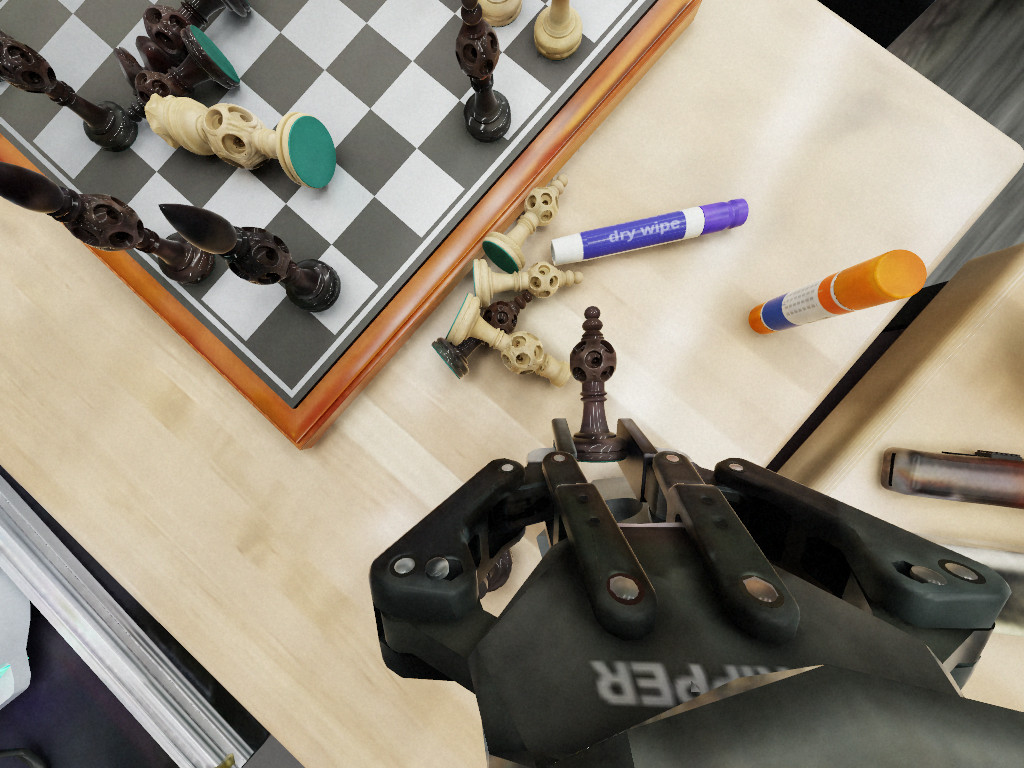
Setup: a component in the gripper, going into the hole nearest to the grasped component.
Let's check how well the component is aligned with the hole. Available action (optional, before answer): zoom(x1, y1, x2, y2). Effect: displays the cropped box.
zoom(390, 260, 740, 610)
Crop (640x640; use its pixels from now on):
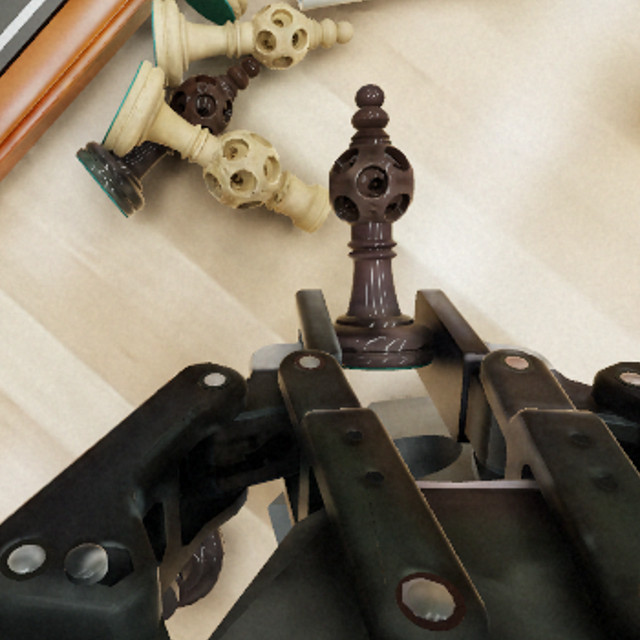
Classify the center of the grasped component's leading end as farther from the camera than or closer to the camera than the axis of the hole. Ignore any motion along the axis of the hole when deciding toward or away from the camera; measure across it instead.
closer
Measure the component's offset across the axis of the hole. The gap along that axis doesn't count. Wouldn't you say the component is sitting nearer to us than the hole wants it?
Yes
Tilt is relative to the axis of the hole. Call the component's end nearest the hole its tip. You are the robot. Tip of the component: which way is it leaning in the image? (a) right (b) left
b
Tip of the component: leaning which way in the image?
Left
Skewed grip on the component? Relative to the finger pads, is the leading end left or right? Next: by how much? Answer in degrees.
right, 1°
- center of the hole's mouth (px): (402, 457)
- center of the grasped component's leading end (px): (374, 360)
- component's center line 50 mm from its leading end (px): (367, 160)
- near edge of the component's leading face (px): (378, 371)
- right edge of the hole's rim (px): (462, 444)
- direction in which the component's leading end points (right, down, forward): [0.02, 1.00, -0.04]
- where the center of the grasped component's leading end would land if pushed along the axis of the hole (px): (405, 465)
